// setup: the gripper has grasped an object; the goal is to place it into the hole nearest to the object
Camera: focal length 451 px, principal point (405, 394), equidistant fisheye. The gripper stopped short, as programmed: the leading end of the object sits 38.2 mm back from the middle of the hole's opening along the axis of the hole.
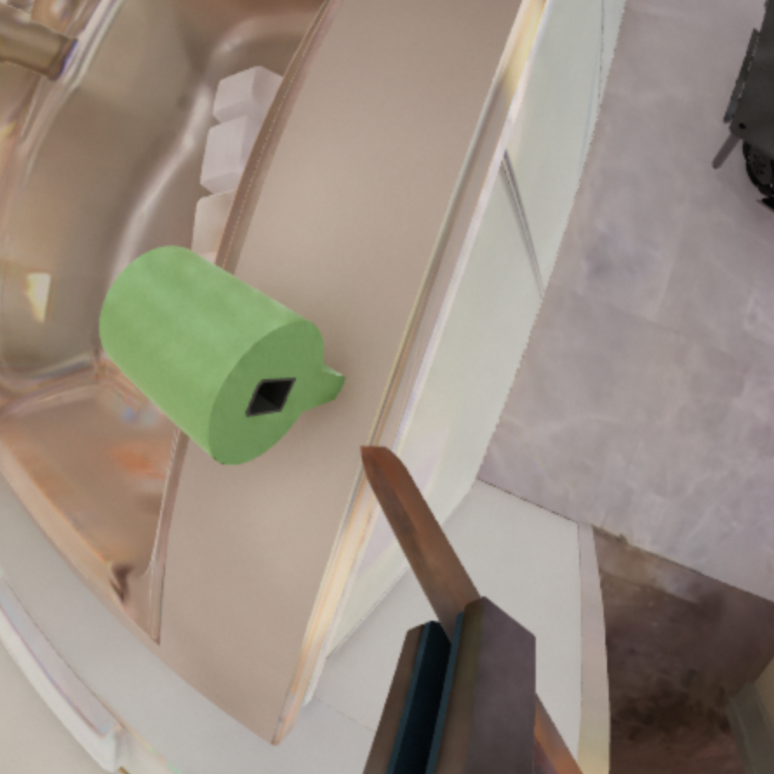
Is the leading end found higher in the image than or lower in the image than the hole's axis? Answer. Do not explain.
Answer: higher
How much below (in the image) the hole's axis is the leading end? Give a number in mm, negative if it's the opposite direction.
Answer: -4.9
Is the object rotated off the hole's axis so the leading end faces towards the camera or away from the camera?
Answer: away
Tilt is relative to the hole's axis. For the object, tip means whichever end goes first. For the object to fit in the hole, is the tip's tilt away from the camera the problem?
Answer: Yes
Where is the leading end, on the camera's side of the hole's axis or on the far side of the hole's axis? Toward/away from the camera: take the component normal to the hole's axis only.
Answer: camera's side
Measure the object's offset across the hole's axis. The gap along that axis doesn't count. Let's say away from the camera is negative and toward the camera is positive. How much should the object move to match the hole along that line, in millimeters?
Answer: -10.1 mm
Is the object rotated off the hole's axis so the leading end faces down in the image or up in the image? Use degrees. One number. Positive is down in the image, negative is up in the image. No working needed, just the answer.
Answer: -27
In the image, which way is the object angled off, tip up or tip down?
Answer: Tip up
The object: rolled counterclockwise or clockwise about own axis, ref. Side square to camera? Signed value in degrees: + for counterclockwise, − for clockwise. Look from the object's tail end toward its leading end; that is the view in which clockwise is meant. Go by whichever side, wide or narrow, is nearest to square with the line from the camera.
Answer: +30
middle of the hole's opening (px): (270, 396)
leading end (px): (372, 446)
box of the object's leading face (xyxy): [356, 444, 386, 447]
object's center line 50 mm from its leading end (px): (466, 621)
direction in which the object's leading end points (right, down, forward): [-0.46, -0.81, 0.36]
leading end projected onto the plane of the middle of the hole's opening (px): (266, 373)
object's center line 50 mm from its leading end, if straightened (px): (538, 553)
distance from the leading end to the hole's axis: 11.2 mm
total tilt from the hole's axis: 28 degrees
